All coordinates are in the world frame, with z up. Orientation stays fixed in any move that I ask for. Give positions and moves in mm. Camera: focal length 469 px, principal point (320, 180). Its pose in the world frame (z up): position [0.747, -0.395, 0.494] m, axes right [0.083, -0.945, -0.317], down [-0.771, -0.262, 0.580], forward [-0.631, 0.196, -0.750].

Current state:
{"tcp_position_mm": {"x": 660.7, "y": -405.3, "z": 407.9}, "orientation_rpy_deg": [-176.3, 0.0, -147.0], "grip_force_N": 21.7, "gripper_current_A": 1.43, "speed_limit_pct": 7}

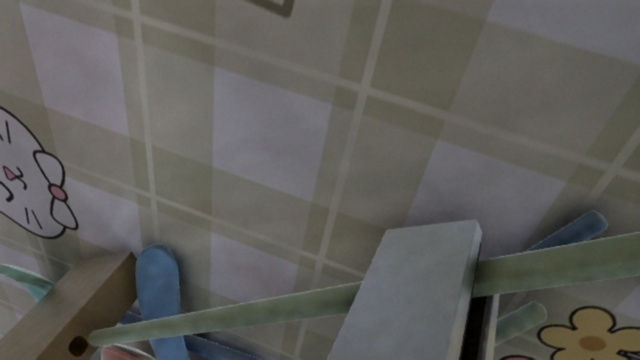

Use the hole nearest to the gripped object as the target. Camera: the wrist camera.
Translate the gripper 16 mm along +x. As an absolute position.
{"x": 676.7, "y": -405.3, "z": 407.9}
